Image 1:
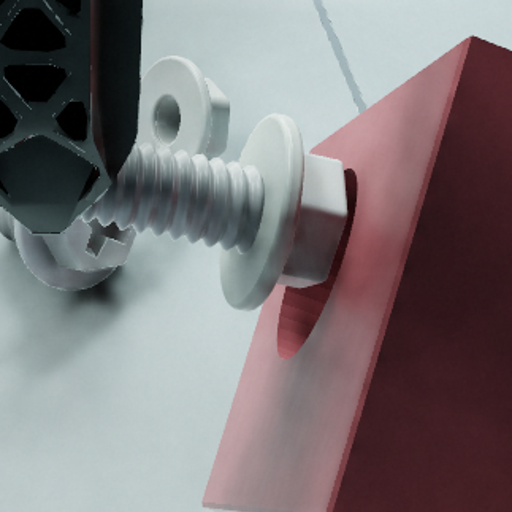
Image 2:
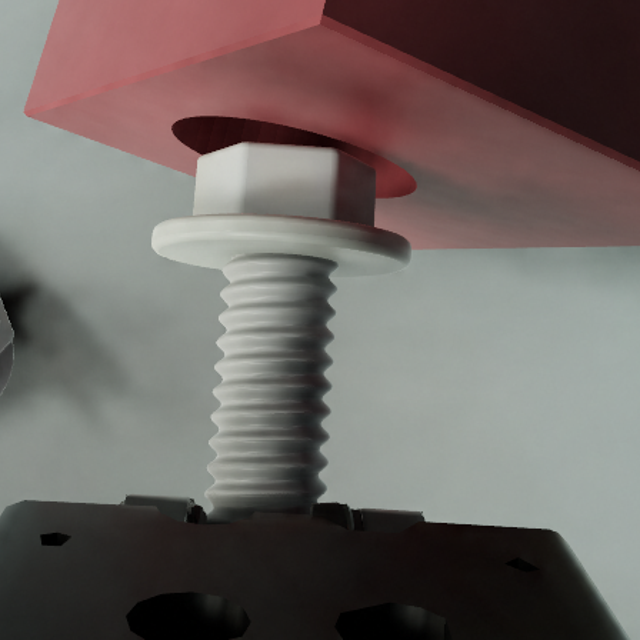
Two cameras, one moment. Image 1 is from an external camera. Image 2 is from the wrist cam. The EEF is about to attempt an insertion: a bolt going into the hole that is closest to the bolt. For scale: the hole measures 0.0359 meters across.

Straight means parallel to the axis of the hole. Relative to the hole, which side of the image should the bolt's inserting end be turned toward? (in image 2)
Right
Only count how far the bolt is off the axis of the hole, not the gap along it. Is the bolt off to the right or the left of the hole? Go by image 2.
It's off to the left.
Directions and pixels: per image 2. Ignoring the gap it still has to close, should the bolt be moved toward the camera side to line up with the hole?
No
